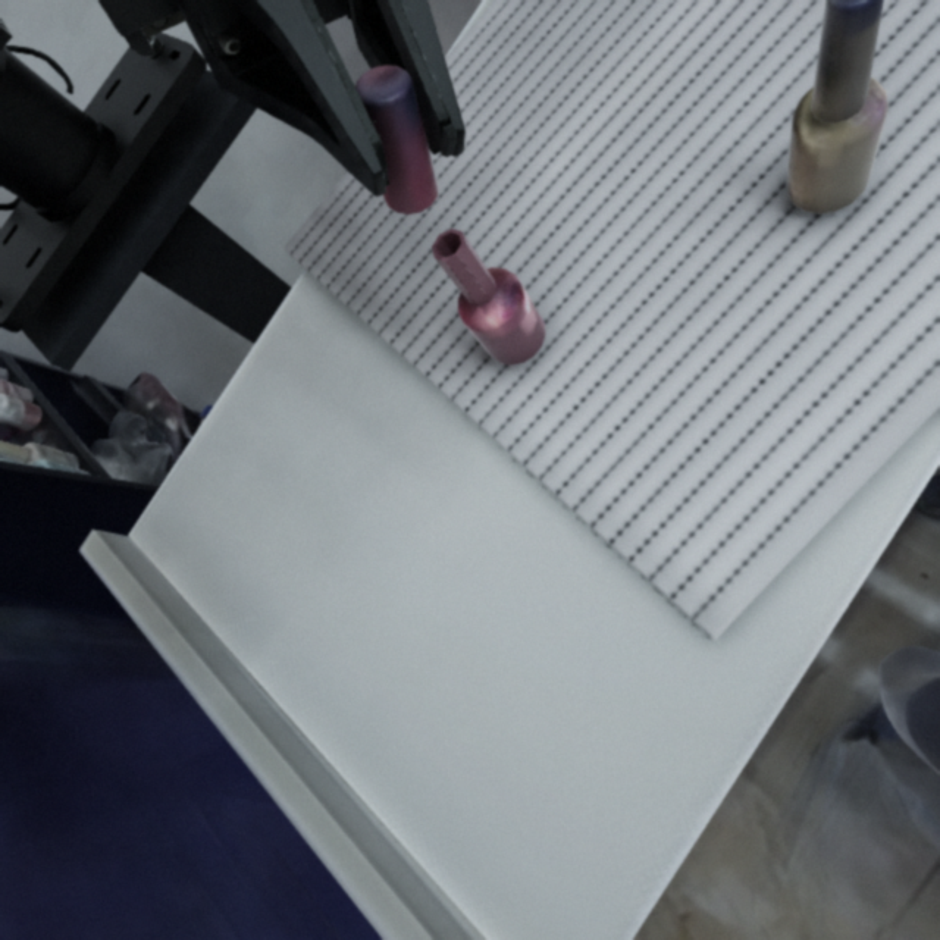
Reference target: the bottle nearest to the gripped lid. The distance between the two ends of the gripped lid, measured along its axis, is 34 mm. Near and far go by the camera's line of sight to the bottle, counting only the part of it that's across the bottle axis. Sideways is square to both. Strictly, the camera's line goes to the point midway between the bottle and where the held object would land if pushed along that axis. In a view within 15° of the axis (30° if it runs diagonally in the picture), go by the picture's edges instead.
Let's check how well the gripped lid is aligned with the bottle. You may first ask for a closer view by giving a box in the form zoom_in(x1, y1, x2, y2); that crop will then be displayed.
zoom_in(250, 40, 560, 350)
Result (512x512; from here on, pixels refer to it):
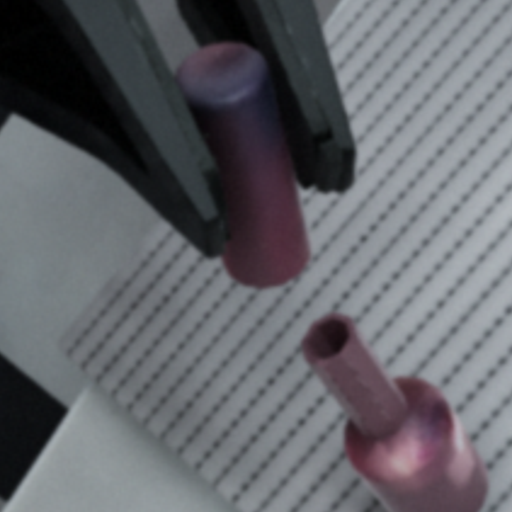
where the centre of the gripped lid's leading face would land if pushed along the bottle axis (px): [333, 348]
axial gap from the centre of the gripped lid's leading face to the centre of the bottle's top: 27 mm
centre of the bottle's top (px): [328, 339]
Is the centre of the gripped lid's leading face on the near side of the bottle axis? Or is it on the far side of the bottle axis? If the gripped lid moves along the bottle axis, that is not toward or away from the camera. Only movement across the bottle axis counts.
near side
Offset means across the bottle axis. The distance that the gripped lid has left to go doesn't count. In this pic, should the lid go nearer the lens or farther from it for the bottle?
Farther
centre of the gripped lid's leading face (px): [268, 257]
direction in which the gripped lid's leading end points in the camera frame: [0.13, 0.41, 0.90]
